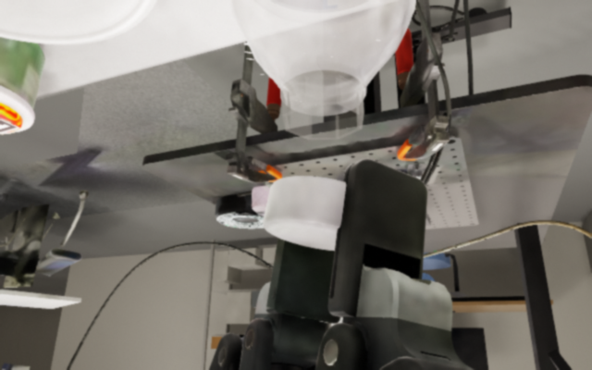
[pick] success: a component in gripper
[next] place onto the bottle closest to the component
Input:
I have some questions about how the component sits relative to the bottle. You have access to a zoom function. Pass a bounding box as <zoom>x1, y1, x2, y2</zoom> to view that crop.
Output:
<zoom>240, 60, 440, 260</zoom>
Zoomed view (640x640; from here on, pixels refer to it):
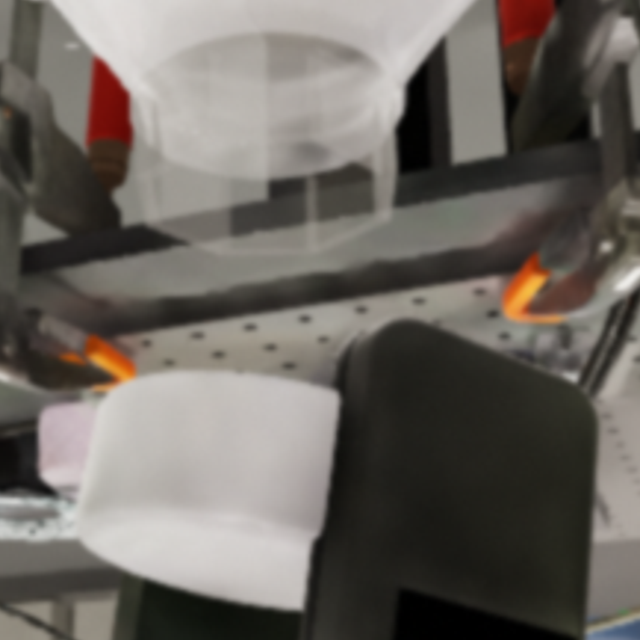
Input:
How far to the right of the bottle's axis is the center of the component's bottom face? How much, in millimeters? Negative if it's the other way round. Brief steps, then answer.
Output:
Leading end at (268, 433), bottle at (267, 198)
Gap along the axis ≈ 21.1 mm
Pushed straight on, it lands at (266, 213)
Its miss has a component of 1.2 px to the left
Scale that way ≈ 11.08 px/mm
Offset = 1.2 / 11.08 = 0.1 mm
So: -0.1
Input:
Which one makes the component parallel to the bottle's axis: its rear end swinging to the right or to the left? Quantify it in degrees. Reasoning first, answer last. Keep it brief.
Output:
Leading end at (268, 433)
10 mm back along its center line: (248, 545)
If it were straight, that would be at (268, 547)
The difference has a component of 19.8 px to the left
At about 11.95 px/mm, that's 19.8 / 11.95 = 1.7 mm
Its rear end leans asin(1.7 / 10) = 10° that way, so its leading end points to the right
So: Right, 10°
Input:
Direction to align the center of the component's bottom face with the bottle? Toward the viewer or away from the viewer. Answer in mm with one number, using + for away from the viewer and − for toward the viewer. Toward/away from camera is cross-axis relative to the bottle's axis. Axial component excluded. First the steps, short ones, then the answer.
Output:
Leading end at (268, 433), bottle at (267, 198)
Gap along the axis ≈ 21.1 mm
Pushed straight on, it lands at (266, 213)
Its miss has a component of 14.3 px away from the viewer
Scale that way ≈ 5.2 px/mm
Offset = 14.3 / 5.2 = 2.8 mm
So: -2.8
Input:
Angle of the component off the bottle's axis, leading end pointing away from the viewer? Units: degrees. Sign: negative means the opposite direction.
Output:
1
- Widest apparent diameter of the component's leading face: 346 px
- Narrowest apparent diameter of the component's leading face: 112 px
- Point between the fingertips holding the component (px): (356, 410)
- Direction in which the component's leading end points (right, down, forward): [0.18, -0.92, 0.33]
